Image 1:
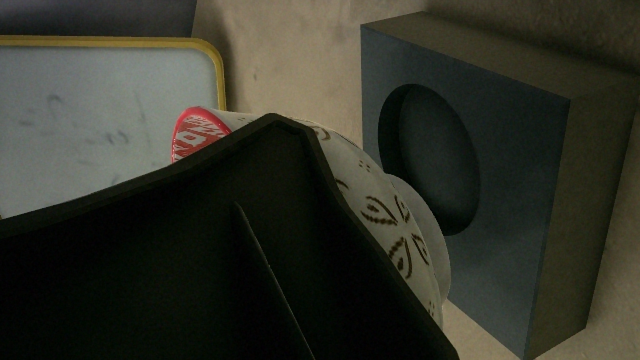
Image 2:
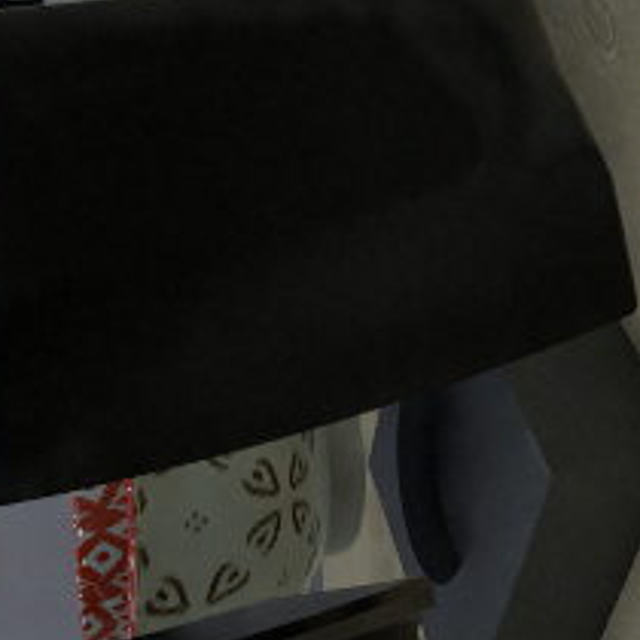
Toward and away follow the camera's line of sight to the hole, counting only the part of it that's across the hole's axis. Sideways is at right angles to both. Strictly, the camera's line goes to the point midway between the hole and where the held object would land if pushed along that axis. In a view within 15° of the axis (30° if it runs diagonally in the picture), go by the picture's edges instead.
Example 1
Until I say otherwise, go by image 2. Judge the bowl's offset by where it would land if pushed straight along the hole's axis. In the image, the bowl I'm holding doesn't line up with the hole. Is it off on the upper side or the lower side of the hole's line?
upper

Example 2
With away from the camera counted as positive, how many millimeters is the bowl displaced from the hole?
-27.0 mm
